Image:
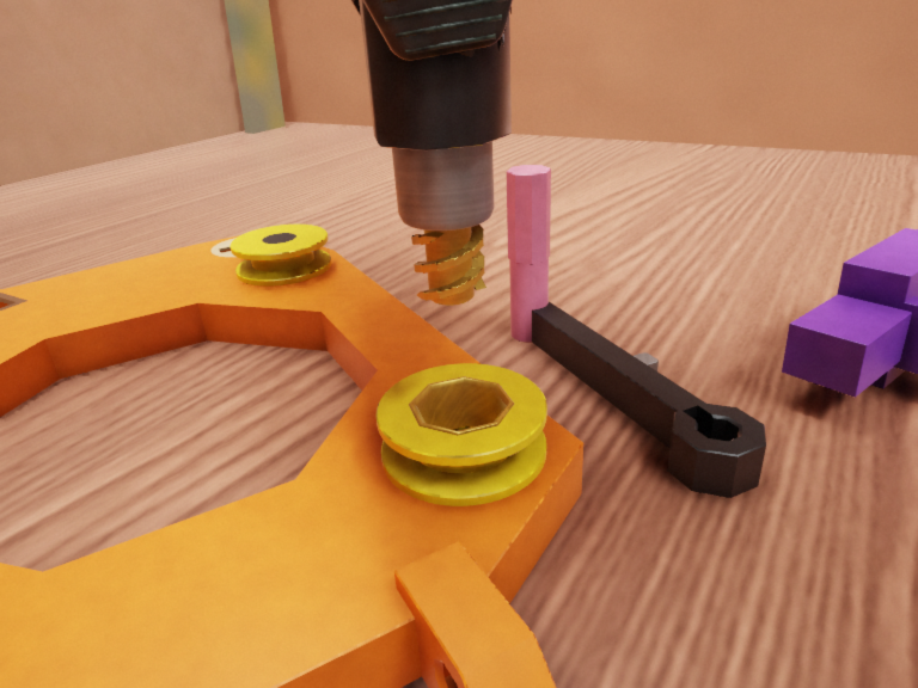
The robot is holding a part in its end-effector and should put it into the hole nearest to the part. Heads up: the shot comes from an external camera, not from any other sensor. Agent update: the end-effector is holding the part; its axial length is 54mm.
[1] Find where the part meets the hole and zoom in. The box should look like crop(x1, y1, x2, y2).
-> crop(180, 80, 690, 590)
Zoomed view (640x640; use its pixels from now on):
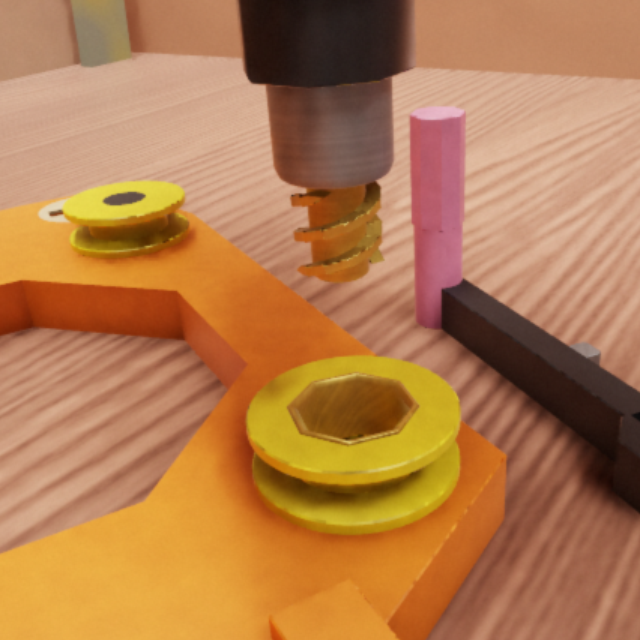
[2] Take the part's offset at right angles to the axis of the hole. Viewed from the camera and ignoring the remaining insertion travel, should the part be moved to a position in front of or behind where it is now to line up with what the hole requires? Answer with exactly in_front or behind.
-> behind
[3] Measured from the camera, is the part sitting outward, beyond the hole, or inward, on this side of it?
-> Inward
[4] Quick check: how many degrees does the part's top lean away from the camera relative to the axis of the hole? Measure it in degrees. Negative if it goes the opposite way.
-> -1
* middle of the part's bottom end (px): (341, 271)
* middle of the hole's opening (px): (352, 404)
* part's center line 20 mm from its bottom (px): (332, 131)
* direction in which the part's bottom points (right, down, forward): [0.05, 0.88, 0.47]
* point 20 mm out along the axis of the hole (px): (345, 290)
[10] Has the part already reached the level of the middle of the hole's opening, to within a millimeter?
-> no
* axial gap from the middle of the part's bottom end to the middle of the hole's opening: 24.4 mm
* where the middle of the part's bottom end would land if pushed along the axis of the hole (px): (350, 415)
